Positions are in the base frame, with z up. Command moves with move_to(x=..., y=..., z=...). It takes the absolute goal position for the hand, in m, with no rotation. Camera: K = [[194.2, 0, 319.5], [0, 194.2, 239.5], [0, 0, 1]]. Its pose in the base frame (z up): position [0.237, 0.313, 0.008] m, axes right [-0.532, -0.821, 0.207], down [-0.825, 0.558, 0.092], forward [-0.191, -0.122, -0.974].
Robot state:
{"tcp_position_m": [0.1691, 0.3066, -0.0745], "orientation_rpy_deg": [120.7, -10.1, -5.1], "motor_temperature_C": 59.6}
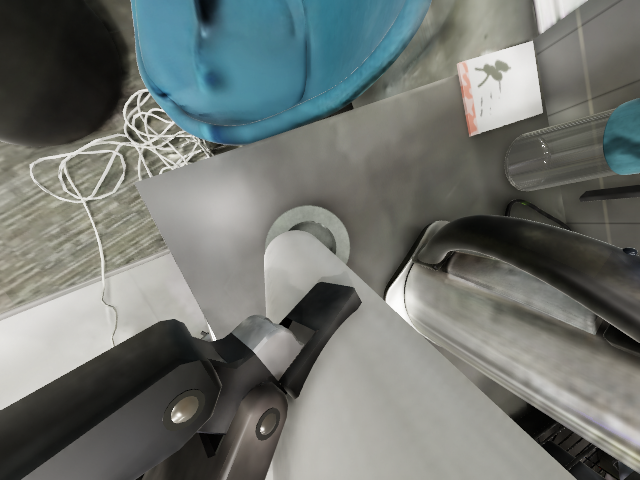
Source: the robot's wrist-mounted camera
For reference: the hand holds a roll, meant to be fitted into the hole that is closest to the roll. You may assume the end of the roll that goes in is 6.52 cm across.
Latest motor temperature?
59.6 C
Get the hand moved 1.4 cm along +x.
move_to(x=0.1831, y=0.3066, z=-0.0745)
